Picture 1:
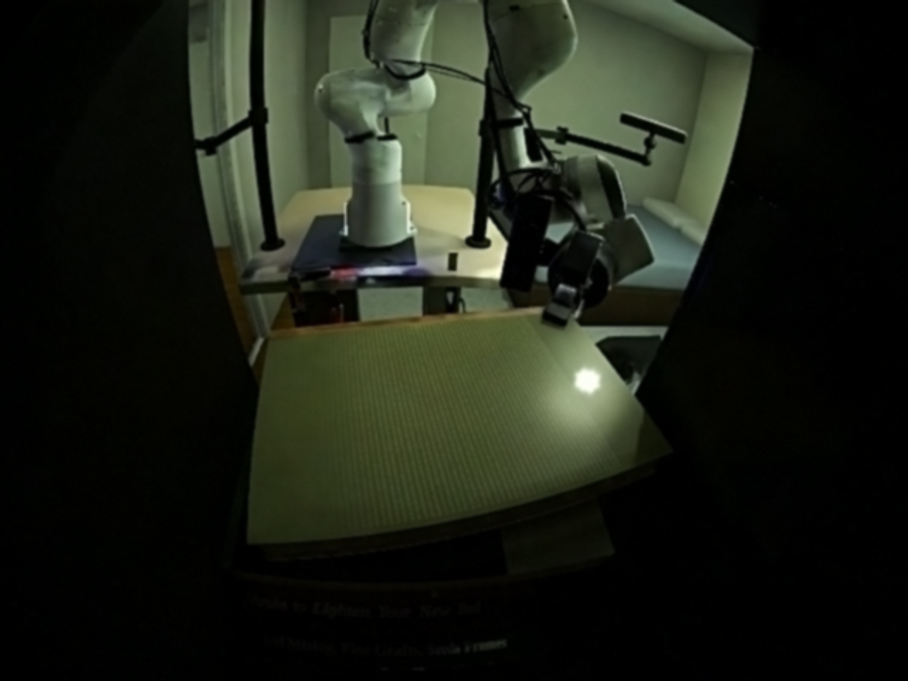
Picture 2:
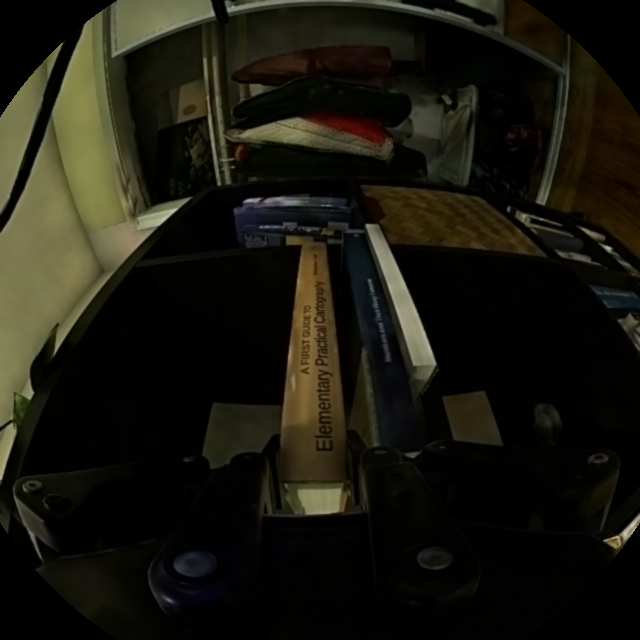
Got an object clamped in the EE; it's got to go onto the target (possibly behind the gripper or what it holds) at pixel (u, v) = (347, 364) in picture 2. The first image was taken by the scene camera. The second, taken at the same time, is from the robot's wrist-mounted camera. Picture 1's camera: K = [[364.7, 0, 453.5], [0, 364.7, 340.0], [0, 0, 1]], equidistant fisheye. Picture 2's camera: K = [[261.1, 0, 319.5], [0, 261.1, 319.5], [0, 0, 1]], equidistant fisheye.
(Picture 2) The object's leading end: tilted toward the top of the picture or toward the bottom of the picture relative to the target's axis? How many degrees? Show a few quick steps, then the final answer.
Leading end at (333, 378)
20 mm back along its center line: (310, 379)
If it were straight, that would be at (310, 379)
The difference has a component of 0.3 px toward the bottom of the picture
At about 1.12 px/mm, that's 0.3 / 1.12 = 0.3 mm
Its rear end leans asin(0.3 / 20) = 1° that way, so its leading end points toward the top of the picture
Final answer: up, 1°
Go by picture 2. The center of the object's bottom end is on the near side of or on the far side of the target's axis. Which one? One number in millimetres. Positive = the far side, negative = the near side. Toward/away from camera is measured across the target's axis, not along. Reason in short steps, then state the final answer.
Picture 2: leading end at (333, 378), target at (347, 364)
Picture 1: leading end at (451, 417), target at (412, 452)
Let g be the gap along the axis, d the offset away from picture 2's camera, and s the offset downward in picture 2
s ≈ 12.7 mm
In picture 2 it looks 13.4 mm out along the axis: 1.0 g + 0.09 d = 13.4
In picture 1 it looks 22.9 mm out along the axis: 0.55 g - 0.7 d - 0.45 s = 22.9
Solving: g = 16.0 mm, d = -28.3 mm
Final answer: -28.3
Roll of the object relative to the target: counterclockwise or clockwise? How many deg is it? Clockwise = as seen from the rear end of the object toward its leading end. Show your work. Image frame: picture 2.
Across its leading end, its midline runs from (327, 304) to (342, 519)
Matched to the target, that would run from (327, 291) to (340, 522)
So it's rolled about 9° counterclockwise
Final answer: counterclockwise, 9°
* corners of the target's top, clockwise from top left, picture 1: (275, 363), (544, 360), (616, 553), (219, 568)
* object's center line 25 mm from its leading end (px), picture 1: (454, 392)
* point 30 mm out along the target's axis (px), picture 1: (412, 425)
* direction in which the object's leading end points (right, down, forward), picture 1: [-0.09, 0.77, 0.63]
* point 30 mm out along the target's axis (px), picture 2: (317, 365)
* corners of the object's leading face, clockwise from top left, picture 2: (326, 242), (350, 479), (338, 534), (328, 353)
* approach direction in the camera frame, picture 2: [1.00, -0.02, -0.01]
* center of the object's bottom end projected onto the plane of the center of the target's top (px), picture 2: (351, 378)
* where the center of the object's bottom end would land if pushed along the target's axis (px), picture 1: (449, 432)
